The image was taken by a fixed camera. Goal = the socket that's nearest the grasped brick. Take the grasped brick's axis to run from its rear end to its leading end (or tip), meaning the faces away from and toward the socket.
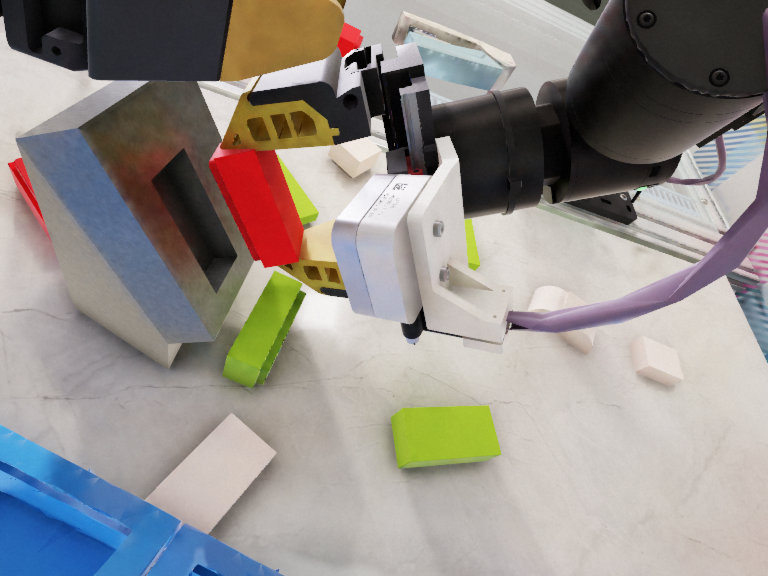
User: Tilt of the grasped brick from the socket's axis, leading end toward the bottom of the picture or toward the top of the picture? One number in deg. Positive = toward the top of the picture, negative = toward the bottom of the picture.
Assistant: -4

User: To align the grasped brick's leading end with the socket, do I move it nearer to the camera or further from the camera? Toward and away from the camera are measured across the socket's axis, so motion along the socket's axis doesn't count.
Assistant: Nearer

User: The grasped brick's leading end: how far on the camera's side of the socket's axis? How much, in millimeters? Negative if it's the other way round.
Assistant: -18.3

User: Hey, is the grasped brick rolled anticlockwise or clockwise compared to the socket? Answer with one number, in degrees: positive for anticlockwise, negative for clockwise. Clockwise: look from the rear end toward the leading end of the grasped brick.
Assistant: 0

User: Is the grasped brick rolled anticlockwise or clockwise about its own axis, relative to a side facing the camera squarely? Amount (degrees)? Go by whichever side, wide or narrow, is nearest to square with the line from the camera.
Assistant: Anticlockwise, 26°

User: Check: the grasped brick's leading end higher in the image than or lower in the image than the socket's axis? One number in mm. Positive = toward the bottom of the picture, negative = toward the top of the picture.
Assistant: -7.3

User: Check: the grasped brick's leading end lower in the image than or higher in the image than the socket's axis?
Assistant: Higher

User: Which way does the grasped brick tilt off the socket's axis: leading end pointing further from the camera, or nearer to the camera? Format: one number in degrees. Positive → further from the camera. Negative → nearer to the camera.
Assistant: -7
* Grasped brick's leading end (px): (238, 204)
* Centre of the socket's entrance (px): (200, 223)
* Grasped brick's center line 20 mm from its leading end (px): (275, 197)
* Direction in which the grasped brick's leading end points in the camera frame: [-0.98, 0.17, 0.09]
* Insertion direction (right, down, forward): [-0.98, 0.08, 0.19]
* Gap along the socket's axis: 12.0 mm
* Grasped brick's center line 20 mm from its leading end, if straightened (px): (274, 200)
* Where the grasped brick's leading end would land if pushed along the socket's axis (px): (217, 207)
